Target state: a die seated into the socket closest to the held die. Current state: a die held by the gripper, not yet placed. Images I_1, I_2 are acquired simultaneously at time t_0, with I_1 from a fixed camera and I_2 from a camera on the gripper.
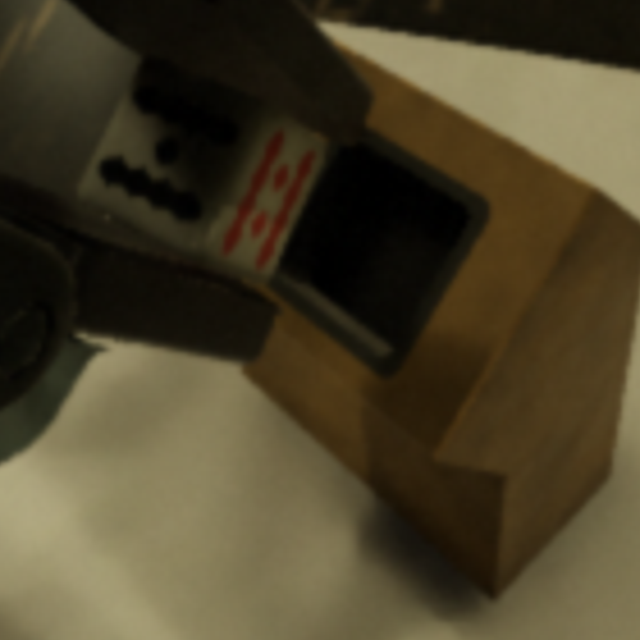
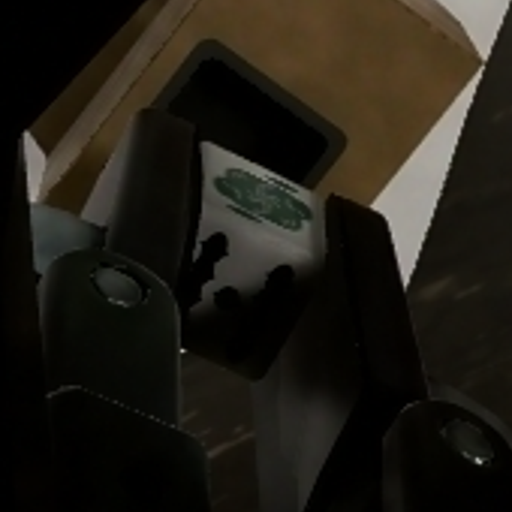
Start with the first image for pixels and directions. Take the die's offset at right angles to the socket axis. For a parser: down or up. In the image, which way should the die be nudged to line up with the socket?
up
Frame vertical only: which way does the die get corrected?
Toward the top
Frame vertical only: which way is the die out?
Toward the bottom
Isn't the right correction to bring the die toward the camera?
Yes
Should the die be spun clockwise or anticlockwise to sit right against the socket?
clockwise
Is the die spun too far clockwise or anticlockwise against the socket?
anticlockwise
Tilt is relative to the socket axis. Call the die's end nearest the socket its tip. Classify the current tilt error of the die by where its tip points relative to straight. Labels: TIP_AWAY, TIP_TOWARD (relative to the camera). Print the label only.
TIP_AWAY
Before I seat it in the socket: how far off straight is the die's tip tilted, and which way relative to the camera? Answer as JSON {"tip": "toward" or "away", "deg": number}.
{"tip": "away", "deg": 6}
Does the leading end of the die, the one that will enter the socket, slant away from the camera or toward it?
away
